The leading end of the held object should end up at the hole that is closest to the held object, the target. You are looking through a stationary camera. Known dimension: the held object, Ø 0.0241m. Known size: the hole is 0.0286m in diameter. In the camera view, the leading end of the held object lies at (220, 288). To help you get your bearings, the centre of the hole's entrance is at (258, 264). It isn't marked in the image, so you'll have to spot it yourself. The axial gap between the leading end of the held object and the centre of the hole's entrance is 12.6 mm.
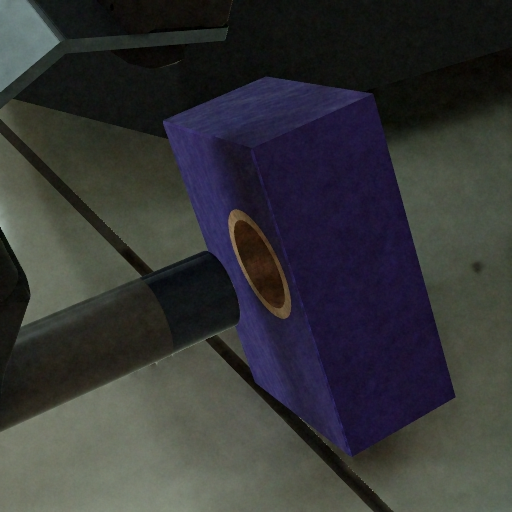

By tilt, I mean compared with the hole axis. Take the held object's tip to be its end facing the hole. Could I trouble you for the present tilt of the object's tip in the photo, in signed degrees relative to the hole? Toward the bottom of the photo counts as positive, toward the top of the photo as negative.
+3°

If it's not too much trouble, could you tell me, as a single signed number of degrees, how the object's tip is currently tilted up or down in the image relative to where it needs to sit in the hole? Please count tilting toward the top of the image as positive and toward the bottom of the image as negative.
-3°

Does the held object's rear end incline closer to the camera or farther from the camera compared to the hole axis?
closer

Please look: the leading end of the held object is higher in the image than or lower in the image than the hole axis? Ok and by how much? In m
0.0012 m lower

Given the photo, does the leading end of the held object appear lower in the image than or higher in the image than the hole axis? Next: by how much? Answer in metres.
0.0012 m lower

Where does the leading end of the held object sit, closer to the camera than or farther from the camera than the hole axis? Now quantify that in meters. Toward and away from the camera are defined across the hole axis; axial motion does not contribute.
0.0042 m farther

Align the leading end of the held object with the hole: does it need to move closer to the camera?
yes
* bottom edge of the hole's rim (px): (280, 308)
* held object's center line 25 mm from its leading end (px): (144, 321)
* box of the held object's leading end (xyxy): [200, 250, 240, 325]
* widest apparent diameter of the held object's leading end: 81 px
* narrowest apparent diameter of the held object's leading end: 26 px
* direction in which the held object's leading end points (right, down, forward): [0.86, -0.37, 0.37]
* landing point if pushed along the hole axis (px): (256, 270)
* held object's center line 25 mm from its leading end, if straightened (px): (144, 325)
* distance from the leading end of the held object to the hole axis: 0.0044 m
